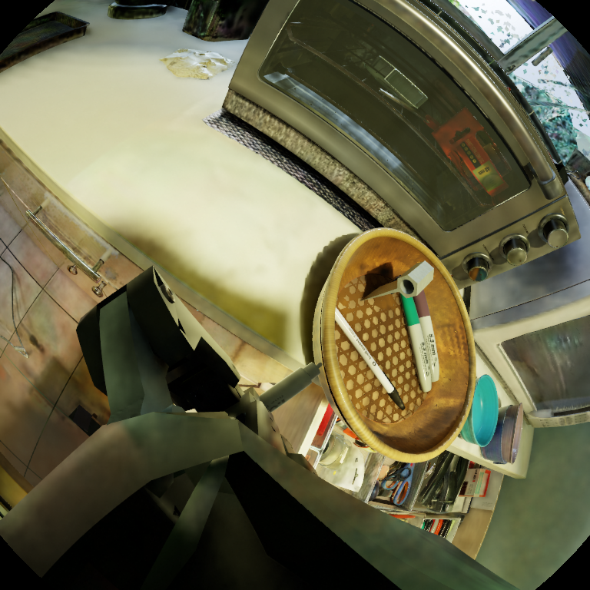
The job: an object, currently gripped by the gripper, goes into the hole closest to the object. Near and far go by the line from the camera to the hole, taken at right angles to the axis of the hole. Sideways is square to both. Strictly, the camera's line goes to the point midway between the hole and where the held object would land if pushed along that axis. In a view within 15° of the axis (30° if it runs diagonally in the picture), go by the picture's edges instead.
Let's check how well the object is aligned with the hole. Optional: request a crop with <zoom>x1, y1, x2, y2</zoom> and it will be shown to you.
<zoom>180, 210, 430, 460</zoom>
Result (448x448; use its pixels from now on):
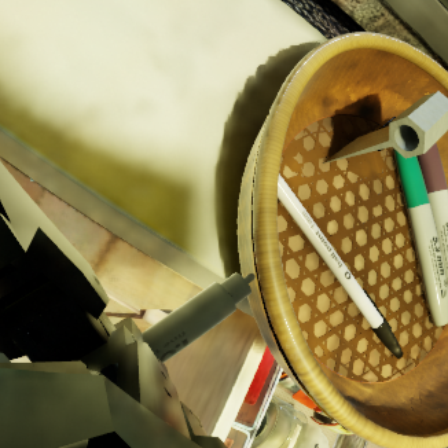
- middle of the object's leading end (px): [254, 274]
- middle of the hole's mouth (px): [406, 138]
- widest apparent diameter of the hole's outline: 28 px
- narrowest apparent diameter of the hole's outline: 22 px
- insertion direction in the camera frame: [0.74, -0.40, 0.54]
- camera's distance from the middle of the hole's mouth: 24.8 cm
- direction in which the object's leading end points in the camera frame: [0.79, -0.45, 0.41]
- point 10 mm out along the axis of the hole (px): [397, 145]
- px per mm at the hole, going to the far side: 1.5
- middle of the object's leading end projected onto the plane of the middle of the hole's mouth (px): [413, 141]
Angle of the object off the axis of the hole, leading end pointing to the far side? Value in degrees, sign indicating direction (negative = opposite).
-8
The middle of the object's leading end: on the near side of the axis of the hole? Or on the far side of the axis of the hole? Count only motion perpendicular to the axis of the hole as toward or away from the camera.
near side
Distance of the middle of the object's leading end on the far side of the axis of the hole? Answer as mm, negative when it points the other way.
-2
